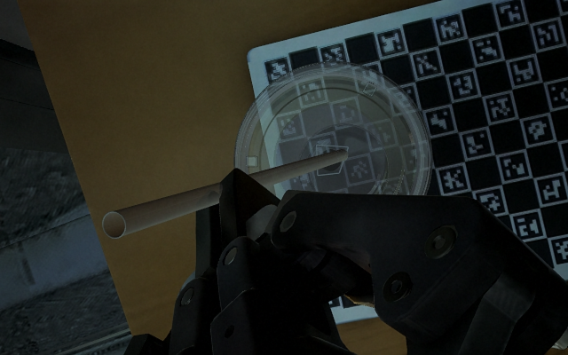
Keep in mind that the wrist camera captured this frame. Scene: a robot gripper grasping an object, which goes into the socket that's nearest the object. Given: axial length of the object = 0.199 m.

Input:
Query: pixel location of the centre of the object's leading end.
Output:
(342, 154)
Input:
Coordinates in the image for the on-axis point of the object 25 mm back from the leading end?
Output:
(328, 159)
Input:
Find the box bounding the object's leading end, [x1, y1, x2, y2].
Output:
[336, 148, 348, 160]
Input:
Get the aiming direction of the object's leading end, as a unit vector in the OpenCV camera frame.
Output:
[0.33, -0.11, 0.94]
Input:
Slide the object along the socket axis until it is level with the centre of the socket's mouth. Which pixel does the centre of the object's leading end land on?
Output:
(343, 155)
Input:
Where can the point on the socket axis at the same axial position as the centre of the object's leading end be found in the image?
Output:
(329, 156)
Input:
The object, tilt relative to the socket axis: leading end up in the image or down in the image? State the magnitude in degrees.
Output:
6.4° up
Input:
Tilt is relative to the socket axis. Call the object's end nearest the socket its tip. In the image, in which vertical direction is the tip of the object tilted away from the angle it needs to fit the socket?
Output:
Up
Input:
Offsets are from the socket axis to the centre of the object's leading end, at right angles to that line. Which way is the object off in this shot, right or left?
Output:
It's off to the right.
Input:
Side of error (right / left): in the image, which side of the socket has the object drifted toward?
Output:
Right
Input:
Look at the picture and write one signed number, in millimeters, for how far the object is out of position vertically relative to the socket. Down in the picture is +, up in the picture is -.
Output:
-1 mm
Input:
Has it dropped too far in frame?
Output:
No
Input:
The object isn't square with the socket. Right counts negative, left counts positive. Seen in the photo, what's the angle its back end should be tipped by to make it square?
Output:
-10.3°
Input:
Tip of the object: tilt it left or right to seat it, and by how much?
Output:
Left by 10.3°
